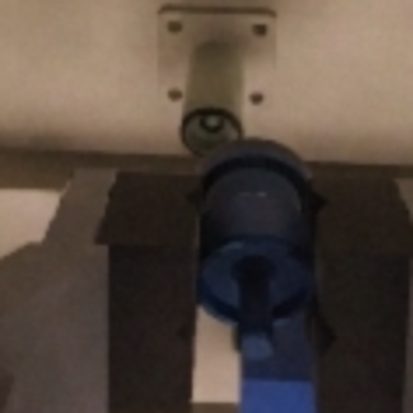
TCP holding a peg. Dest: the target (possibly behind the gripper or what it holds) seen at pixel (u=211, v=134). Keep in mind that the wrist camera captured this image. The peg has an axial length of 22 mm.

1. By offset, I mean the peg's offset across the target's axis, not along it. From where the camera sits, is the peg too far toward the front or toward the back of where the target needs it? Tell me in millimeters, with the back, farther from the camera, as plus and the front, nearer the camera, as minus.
+1.3 mm
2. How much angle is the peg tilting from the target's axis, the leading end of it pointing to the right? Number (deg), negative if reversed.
-1
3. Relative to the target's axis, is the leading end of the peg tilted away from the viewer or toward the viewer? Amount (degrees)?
away, 4 degrees
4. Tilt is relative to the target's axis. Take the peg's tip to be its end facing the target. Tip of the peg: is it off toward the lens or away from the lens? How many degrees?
Away from the lens, 4°
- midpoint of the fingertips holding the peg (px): (251, 224)
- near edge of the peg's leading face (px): (254, 134)
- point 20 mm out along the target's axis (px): (201, 268)
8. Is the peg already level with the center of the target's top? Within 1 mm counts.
no
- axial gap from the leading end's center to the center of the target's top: 6.5 mm
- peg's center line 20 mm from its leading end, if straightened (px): (251, 338)
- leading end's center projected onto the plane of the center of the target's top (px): (252, 144)
